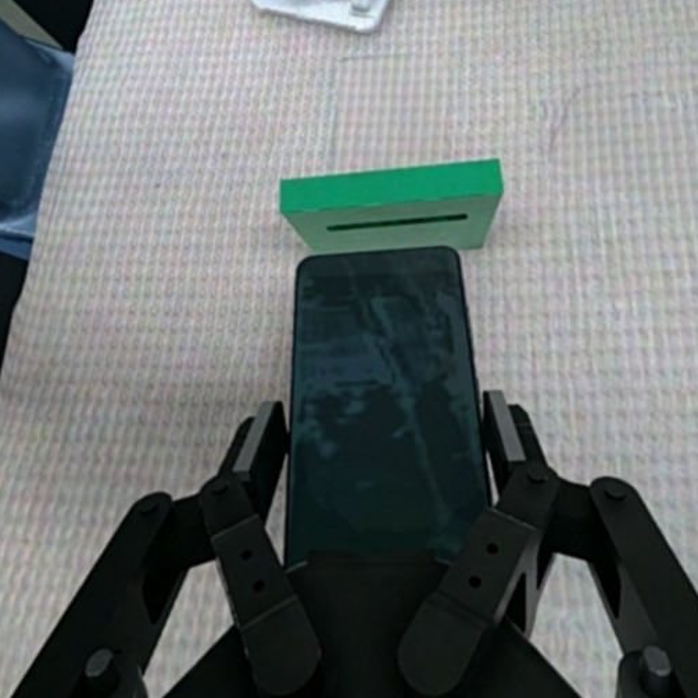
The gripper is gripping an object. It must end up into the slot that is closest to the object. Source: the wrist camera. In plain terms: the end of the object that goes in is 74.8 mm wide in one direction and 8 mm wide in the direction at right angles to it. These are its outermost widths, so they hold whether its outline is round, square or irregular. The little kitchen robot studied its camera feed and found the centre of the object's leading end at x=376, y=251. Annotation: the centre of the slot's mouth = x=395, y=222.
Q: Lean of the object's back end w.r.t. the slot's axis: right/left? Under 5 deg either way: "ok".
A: ok
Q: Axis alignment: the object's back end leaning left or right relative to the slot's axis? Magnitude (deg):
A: left, 1 deg
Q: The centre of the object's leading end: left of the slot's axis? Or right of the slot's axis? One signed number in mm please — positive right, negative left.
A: -10
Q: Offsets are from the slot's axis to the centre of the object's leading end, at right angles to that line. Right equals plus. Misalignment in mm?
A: -10 mm
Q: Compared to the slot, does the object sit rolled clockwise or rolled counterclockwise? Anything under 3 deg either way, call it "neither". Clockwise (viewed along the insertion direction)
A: neither
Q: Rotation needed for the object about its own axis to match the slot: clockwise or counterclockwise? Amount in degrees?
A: counterclockwise, 1 deg
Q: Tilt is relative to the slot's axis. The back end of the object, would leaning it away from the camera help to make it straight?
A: Yes
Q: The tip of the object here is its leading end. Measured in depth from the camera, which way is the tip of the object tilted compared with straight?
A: Away from the camera
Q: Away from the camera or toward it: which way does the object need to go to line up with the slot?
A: away
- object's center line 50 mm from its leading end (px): x=381, y=360
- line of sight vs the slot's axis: 70 deg
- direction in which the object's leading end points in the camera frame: [-0.03, -0.89, 0.46]
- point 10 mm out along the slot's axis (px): x=397, y=240
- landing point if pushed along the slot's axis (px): x=374, y=201
